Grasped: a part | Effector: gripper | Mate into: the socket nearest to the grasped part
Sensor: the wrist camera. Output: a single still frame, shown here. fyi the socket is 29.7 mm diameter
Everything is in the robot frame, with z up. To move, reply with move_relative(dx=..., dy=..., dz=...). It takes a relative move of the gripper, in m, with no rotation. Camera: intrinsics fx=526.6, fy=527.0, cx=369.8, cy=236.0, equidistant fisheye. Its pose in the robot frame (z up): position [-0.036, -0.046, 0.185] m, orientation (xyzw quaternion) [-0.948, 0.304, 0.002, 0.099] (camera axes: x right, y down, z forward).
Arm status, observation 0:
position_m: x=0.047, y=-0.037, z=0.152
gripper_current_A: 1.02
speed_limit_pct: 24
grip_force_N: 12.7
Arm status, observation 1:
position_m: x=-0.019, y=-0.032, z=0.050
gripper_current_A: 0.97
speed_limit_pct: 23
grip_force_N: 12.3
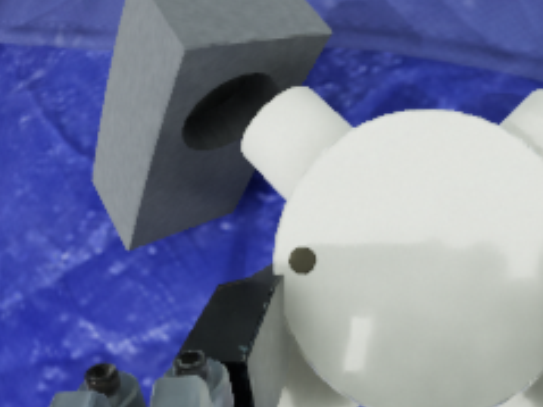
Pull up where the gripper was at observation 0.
x=0.047, y=-0.037, z=0.152
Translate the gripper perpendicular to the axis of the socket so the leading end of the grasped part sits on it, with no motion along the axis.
move_relative(dx=-0.009, dy=0.000, dz=0.001)
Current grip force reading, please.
12.3 N
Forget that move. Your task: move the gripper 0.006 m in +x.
move_relative(dx=0.006, dy=0.000, dz=0.000)
